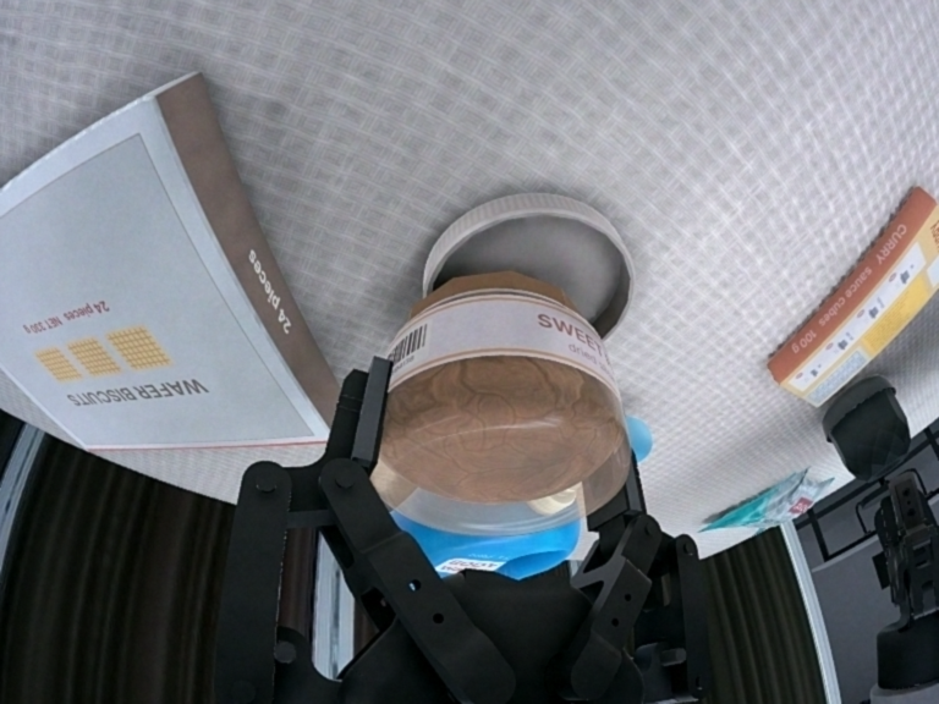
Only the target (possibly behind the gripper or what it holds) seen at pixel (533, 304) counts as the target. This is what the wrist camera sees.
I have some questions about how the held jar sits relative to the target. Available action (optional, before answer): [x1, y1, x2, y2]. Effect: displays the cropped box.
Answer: [200, 140, 710, 650]
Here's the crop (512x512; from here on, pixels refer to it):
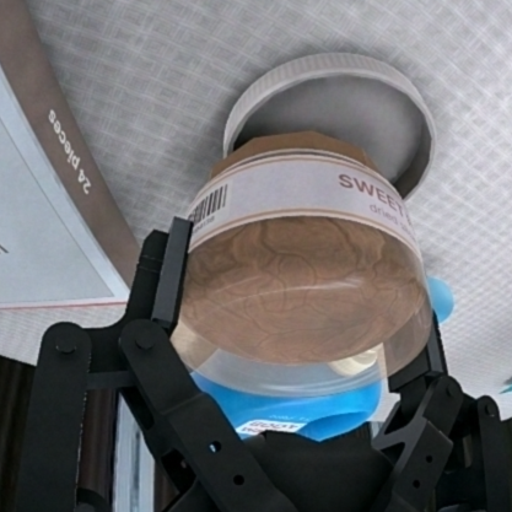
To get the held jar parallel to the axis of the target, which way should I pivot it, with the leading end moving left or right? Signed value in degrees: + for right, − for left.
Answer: -3
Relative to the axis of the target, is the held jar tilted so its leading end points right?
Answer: yes
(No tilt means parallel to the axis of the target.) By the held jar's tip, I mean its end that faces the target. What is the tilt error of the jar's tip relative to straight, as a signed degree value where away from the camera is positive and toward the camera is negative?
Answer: +4°
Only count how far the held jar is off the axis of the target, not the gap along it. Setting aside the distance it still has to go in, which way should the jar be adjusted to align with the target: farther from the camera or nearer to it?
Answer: Nearer
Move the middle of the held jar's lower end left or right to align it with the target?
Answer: right
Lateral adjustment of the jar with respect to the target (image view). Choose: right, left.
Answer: Right
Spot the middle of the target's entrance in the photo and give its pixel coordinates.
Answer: [333, 164]
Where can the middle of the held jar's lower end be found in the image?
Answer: [295, 211]
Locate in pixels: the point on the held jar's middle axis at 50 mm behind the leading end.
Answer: [300, 319]
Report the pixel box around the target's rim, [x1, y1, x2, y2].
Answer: [231, 75, 431, 230]
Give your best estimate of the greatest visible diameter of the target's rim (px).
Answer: 202 px
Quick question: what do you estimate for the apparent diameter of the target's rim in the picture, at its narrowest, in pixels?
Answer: 152 px
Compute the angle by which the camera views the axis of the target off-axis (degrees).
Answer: 43 degrees
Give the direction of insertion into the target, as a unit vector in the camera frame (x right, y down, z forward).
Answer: [-0.06, -0.73, 0.68]
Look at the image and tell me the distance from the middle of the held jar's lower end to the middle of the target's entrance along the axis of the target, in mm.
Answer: 5.6 mm
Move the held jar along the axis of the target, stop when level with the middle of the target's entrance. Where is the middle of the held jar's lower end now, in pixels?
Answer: [294, 201]
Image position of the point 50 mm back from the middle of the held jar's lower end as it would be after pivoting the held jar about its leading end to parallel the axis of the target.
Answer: [310, 324]
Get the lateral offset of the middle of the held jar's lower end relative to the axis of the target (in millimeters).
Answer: 23.8 mm
